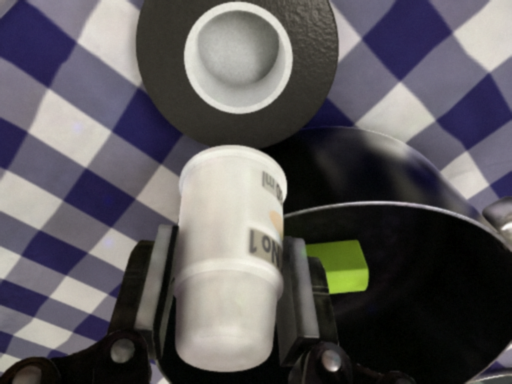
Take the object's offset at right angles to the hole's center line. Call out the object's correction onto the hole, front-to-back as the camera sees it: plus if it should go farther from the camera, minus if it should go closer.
-33.7 mm
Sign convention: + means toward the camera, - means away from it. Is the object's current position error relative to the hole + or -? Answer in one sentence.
The error is -.
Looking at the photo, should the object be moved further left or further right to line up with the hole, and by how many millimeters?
Further right, 2.0 mm
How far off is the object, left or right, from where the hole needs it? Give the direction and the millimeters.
2.0 mm left
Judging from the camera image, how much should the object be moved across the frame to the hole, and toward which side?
2.0 mm toward the right
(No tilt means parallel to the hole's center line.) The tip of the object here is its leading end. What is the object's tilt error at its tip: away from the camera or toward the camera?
The tip is off by 11° toward the camera.
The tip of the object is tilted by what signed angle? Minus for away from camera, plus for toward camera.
+11°
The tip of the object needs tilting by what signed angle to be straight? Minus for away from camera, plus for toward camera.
-11°
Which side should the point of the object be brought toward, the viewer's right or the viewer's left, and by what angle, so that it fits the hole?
The viewer's left, 2°
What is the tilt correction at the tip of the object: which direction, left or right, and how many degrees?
Left, 2°
